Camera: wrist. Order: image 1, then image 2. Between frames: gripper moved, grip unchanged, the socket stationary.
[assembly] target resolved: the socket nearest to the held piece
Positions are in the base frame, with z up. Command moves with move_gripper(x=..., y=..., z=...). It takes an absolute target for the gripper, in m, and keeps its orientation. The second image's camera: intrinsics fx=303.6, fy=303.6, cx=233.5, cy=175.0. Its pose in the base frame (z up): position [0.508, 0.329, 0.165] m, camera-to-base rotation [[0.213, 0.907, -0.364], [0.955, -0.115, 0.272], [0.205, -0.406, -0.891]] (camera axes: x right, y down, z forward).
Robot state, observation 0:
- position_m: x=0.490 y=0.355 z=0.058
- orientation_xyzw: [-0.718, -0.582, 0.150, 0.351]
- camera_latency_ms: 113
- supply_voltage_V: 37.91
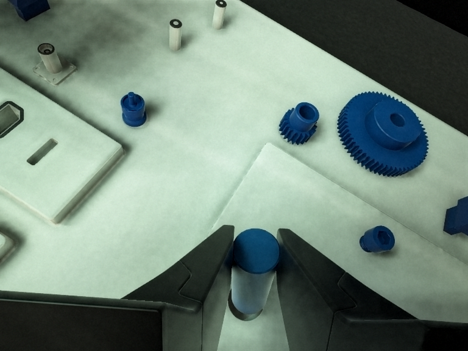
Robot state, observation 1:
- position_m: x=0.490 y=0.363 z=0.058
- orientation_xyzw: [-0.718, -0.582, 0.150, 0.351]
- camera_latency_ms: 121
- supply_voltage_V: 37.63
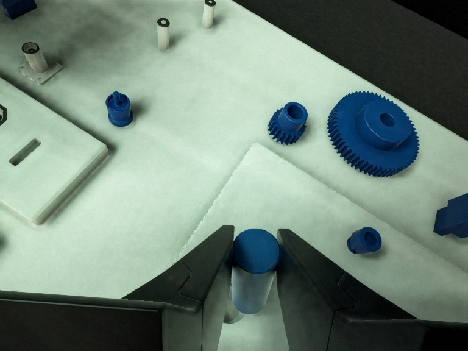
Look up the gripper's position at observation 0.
x=0.490 y=0.355 z=0.058

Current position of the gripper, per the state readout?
x=0.490 y=0.363 z=0.058

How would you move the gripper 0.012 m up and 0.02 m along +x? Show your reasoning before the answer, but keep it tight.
Now at x=0.490 y=0.363 z=0.058
Move by x=0.020 y=0.000 z=0.012
x: 0.490 + 0.020 = 0.510
y: 0.363 + 0.000 = 0.363
z: 0.058 + 0.012 = 0.070
Answer: move_gripper(x=0.510, y=0.363, z=0.070)
